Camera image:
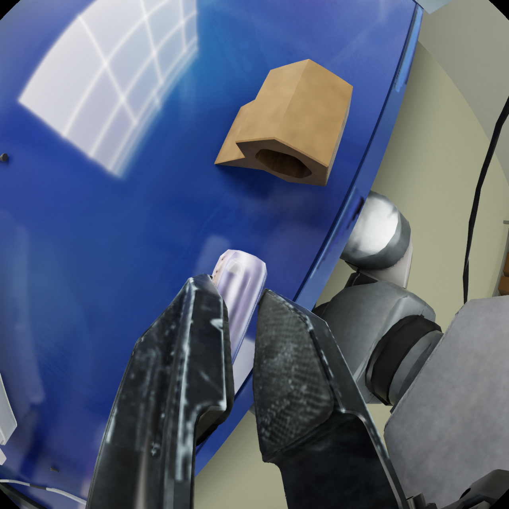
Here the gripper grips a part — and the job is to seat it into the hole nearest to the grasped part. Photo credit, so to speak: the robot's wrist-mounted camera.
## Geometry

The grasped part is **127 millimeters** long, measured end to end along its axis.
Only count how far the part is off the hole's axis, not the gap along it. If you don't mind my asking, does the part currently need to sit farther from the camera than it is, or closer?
farther
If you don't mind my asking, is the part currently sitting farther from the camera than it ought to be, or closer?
closer
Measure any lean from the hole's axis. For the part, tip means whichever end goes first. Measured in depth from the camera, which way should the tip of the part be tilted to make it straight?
Toward the camera
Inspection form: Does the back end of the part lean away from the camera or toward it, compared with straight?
The back end leans 4° toward the camera.
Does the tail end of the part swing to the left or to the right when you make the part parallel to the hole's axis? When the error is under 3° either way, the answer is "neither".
neither
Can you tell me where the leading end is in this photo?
(247, 253)
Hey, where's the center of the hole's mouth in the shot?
(282, 164)
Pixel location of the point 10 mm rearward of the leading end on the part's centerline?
(237, 281)
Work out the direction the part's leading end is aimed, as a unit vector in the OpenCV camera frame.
[0.35, -0.94, 0.03]
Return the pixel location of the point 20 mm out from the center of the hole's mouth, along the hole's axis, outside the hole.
(262, 215)
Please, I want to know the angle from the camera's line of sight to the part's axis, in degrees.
88
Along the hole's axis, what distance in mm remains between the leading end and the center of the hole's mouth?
33.7 mm
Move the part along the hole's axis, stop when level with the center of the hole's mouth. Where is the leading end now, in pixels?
(283, 162)
